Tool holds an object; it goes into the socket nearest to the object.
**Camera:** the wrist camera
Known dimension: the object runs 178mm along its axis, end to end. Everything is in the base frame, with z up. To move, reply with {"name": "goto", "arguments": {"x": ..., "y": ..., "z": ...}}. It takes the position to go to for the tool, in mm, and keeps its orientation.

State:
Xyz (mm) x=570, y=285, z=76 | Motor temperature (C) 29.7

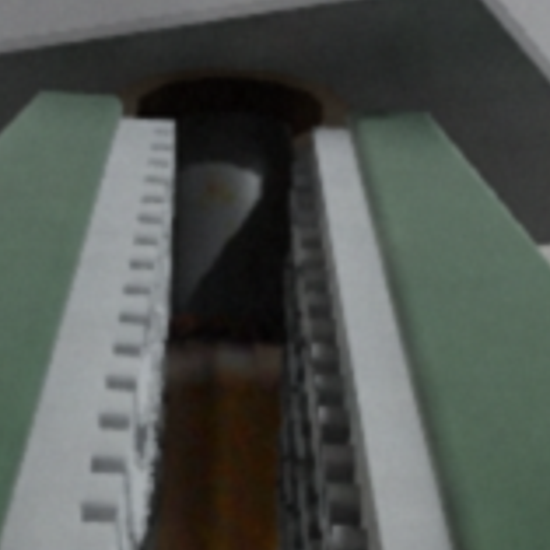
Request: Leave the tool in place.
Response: {"name": "goto", "arguments": {"x": 570, "y": 285, "z": 76}}
